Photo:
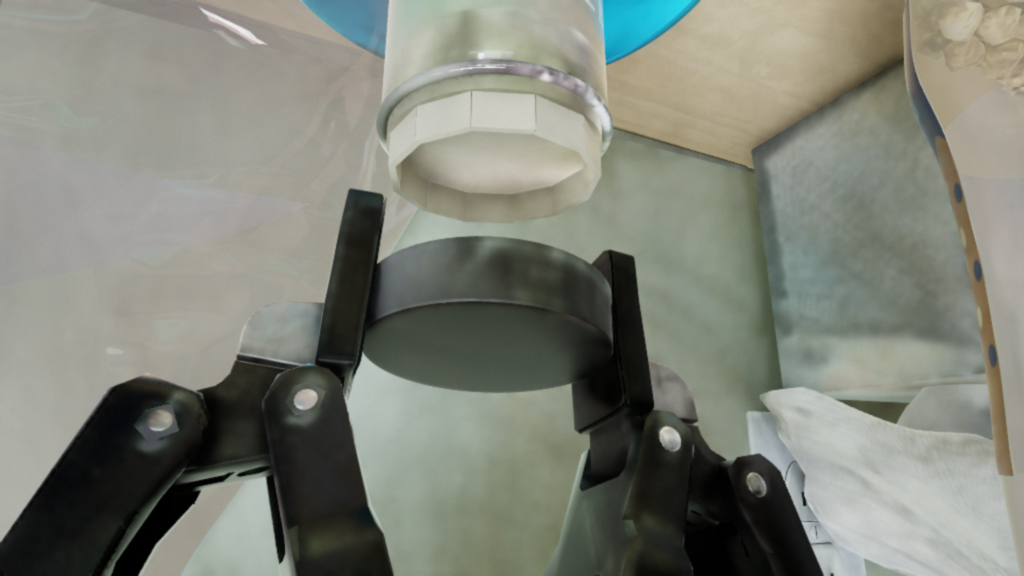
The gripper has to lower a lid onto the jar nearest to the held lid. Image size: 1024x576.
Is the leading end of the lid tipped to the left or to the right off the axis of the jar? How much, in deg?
right, 2°

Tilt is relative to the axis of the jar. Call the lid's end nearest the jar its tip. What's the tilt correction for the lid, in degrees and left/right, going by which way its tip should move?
2° left

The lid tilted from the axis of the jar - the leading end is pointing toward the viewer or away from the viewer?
away

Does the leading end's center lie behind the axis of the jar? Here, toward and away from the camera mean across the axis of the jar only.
yes
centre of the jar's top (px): [494, 183]
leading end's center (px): [489, 299]
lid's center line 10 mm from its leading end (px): [487, 345]
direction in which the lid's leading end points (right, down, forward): [0.02, -0.89, 0.46]
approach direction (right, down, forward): [0.00, -0.96, 0.28]
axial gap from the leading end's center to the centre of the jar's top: 24 mm
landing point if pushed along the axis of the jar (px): [490, 195]
